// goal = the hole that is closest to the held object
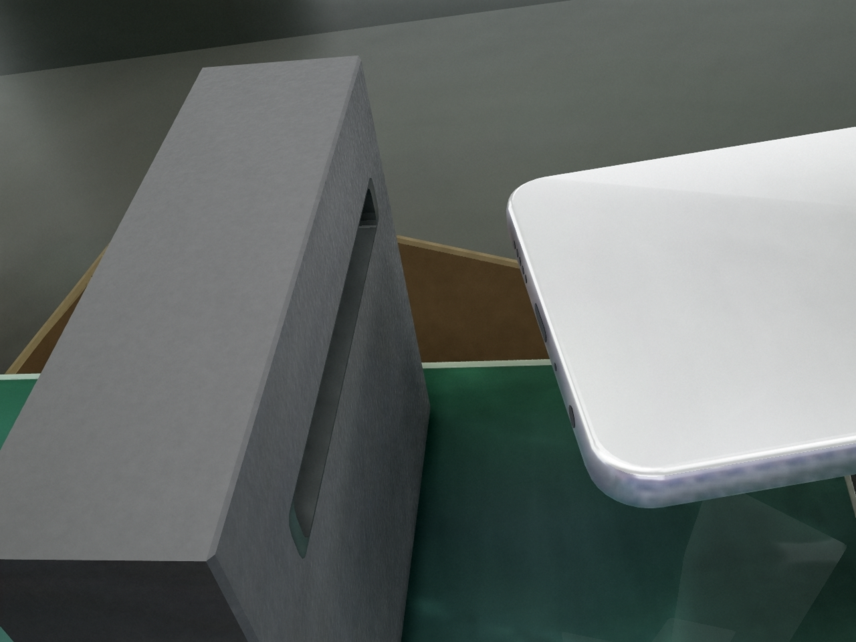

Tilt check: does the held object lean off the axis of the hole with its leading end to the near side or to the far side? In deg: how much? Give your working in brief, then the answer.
If it were straight, the held object would be seen about 87° from end-on
It's seen about 98° from end-on
Its back end leans 98 - 87 = 11° to the far side, so its leading end points to the near side
Answer: Near side, 11 degrees
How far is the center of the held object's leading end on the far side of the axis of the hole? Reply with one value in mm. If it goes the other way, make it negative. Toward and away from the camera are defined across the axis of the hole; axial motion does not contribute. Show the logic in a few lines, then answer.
Leading end at (540, 324), hole at (342, 337)
Gap along the axis ≈ 34.7 mm
Pushed straight in, it lands at (340, 330)
Its miss has a component of 2.4 px to the near side
Scale that way ≈ 1.44 px/mm
Offset = 2.4 / 1.44 = 1.7 mm
Answer: -1.7
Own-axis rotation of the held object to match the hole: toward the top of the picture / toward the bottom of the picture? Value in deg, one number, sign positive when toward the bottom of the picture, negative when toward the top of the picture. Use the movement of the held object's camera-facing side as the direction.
+2
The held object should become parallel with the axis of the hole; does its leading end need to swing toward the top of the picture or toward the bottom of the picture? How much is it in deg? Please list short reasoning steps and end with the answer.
Leading end at (540, 324)
30 mm back along its center line: (714, 295)
If it were straight, that would be at (725, 318)
The difference has a component of 24.0 px toward the top of the picture
At about 6.02 px/mm, that's 24.0 / 6.02 = 4.0 mm
Its back end leans asin(4.0 / 30) = 8° that way, so its leading end points toward the bottom of the picture
Answer: Up, 8 degrees
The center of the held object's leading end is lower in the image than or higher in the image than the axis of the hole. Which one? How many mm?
Higher, 1.3 mm
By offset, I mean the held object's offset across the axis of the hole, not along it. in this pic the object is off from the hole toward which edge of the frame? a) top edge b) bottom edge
a
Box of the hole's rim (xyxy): [292, 183, 377, 544]
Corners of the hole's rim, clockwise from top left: (369, 183), (377, 222), (307, 544), (292, 505)
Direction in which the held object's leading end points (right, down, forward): [-0.99, 0.16, -0.03]
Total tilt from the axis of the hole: 13 degrees
